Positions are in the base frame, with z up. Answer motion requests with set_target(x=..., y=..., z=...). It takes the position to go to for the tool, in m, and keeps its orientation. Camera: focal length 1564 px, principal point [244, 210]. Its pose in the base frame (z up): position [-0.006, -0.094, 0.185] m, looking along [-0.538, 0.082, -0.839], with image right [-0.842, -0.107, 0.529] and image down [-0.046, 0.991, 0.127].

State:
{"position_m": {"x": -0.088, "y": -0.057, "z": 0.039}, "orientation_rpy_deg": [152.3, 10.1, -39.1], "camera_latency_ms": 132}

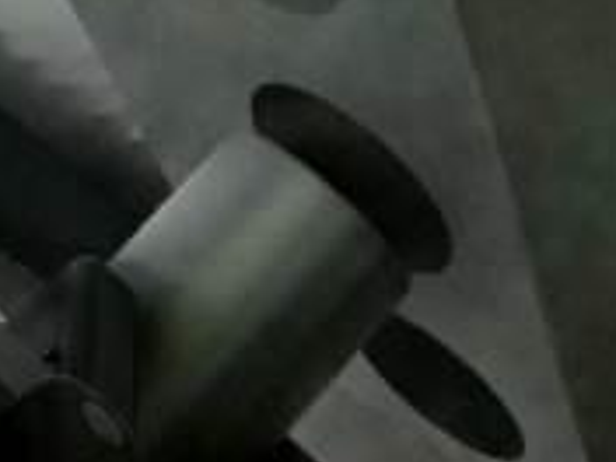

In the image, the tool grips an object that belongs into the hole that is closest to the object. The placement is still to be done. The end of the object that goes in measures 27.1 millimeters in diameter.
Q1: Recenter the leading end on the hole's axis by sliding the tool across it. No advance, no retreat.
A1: set_target(x=-0.087, y=-0.058, z=0.040)
